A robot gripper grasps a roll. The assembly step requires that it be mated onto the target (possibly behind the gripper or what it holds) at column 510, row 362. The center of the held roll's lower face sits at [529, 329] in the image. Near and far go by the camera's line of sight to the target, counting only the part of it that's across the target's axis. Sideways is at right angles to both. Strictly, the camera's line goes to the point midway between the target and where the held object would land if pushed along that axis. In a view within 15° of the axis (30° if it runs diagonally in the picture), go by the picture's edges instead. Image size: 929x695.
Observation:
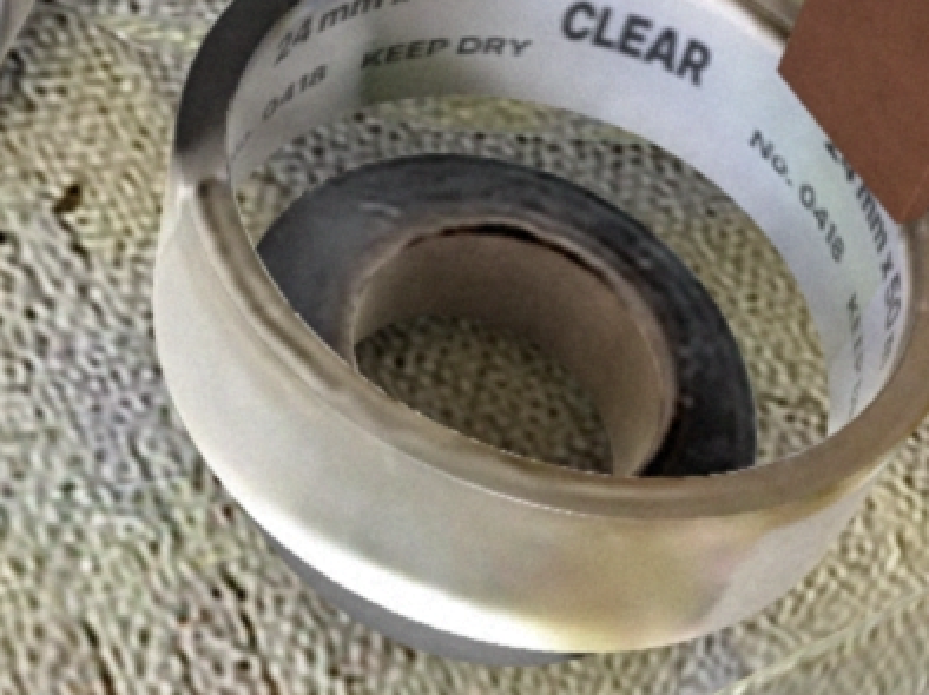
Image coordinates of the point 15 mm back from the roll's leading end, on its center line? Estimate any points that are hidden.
[560, 251]

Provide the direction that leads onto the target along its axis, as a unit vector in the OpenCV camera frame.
[-0.30, 0.44, 0.84]

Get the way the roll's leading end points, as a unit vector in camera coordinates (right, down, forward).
[-0.27, 0.50, 0.82]

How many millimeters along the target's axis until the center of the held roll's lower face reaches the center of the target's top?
7 mm

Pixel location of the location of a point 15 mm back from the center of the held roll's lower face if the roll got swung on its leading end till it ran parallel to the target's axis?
[564, 257]

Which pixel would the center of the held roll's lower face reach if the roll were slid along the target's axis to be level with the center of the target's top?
[514, 359]

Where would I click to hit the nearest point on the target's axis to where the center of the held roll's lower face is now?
[524, 332]

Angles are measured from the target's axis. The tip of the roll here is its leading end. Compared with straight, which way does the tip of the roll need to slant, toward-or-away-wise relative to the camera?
Away from the camera

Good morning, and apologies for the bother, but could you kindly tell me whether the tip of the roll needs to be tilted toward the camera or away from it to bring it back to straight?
Away

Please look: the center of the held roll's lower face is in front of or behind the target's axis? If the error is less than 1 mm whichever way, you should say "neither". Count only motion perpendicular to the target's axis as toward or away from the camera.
neither

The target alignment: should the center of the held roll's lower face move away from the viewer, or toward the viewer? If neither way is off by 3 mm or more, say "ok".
ok

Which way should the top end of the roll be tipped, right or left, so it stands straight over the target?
It should be tipped right.

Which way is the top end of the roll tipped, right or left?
It's tipped left.
